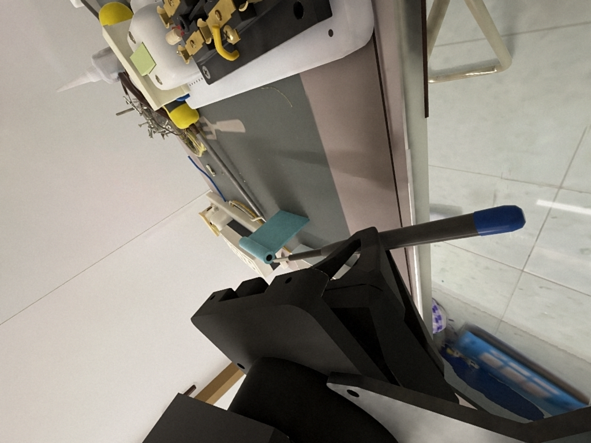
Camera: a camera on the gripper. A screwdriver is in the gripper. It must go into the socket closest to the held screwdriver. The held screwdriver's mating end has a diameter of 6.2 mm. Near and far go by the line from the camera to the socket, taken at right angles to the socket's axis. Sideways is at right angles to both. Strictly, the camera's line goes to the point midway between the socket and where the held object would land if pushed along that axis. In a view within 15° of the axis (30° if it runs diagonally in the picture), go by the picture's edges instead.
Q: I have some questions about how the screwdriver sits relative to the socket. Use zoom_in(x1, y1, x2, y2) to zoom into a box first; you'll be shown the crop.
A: zoom_in(220, 210, 320, 310)
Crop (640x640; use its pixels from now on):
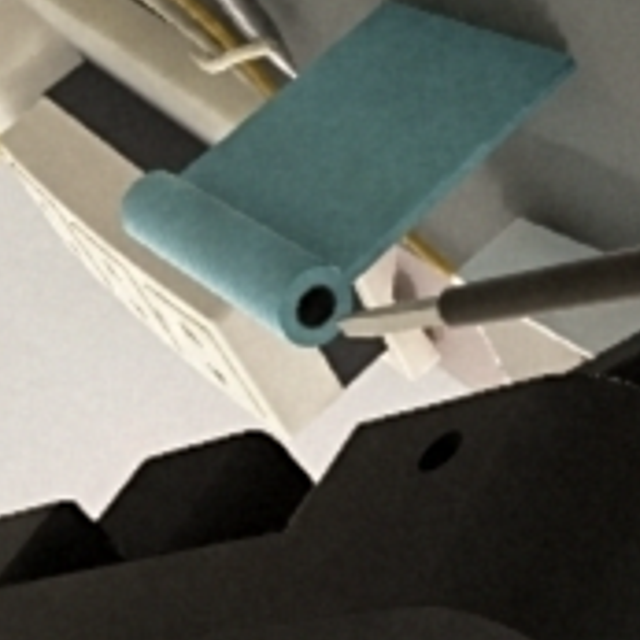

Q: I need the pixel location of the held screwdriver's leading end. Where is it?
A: [342, 327]

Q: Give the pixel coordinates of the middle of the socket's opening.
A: [316, 307]

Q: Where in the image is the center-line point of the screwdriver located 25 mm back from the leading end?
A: [437, 310]

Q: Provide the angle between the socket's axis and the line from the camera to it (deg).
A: 37

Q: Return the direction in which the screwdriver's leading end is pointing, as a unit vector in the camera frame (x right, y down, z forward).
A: [-0.62, 0.22, 0.75]

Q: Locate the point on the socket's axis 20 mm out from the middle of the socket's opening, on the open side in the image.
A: [386, 350]

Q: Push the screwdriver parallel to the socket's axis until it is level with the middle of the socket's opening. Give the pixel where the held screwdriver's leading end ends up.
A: [331, 320]

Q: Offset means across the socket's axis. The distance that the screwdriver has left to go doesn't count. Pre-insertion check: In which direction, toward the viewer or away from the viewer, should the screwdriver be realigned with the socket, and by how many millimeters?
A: Toward the viewer, 4 mm

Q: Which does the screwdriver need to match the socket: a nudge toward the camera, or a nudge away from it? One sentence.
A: It needs a nudge toward the camera.

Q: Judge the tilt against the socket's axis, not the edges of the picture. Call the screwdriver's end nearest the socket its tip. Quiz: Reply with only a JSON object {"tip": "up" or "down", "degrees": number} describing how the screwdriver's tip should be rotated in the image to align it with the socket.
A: {"tip": "up", "degrees": 22}

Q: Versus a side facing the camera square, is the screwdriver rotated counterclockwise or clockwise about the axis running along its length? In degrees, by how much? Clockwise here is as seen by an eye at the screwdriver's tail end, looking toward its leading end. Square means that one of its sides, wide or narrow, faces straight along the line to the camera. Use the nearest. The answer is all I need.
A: 36° counterclockwise
